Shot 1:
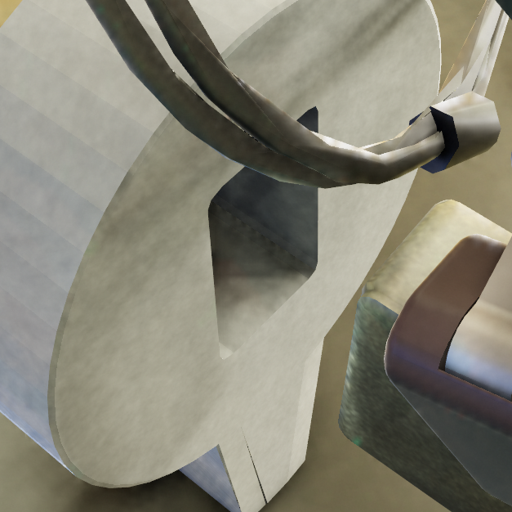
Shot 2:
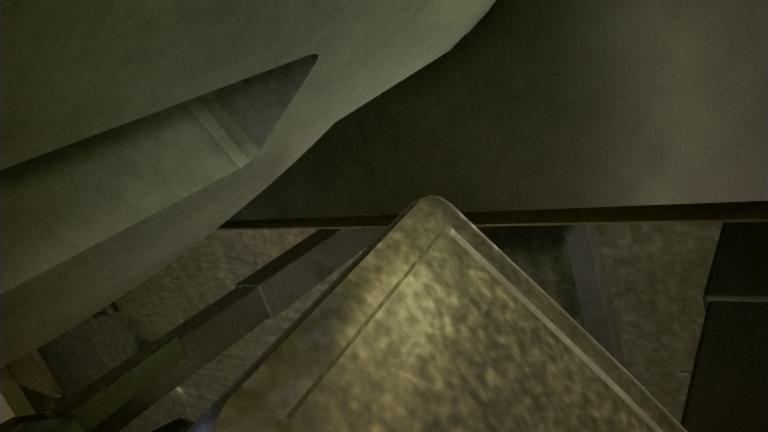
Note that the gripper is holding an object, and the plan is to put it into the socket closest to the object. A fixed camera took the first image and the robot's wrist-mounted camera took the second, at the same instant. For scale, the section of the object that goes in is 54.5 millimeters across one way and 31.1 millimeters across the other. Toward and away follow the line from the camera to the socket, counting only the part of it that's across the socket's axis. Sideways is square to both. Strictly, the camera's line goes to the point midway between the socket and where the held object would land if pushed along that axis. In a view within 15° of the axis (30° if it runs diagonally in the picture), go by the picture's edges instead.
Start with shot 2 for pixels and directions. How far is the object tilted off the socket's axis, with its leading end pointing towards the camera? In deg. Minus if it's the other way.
-2
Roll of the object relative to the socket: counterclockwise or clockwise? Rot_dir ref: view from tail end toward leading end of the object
Clockwise
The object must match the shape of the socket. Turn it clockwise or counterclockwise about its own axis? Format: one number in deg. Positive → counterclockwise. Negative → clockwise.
+2
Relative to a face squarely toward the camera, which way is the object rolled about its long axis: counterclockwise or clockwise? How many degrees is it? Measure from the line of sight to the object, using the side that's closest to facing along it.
33° clockwise
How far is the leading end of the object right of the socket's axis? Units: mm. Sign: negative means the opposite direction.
+3
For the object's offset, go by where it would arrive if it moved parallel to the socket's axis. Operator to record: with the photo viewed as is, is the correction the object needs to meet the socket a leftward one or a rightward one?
Leftward
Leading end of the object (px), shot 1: [381, 314]
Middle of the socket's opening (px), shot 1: [267, 238]
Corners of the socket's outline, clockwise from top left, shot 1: [206, 199], [318, 101], [317, 271], [220, 365]
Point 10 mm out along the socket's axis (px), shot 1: [304, 262]
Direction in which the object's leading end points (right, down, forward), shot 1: [-0.78, -0.45, 0.43]
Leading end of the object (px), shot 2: [297, 314]
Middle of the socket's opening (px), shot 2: [149, 175]
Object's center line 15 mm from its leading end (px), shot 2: [370, 389]
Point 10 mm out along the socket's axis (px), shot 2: [193, 228]
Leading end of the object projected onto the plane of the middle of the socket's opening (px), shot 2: [169, 161]
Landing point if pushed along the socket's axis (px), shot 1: [273, 242]
